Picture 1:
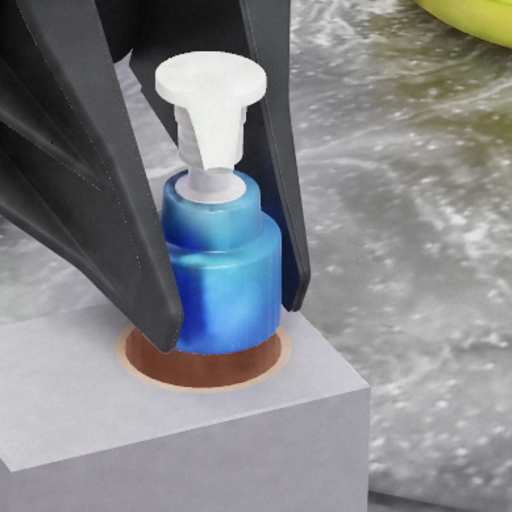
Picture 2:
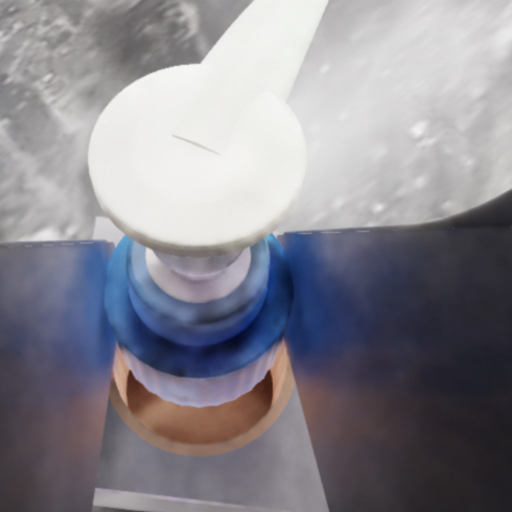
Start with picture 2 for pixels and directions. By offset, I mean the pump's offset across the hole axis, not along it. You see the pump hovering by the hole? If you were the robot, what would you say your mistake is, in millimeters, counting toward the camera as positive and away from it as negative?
-2.9 mm
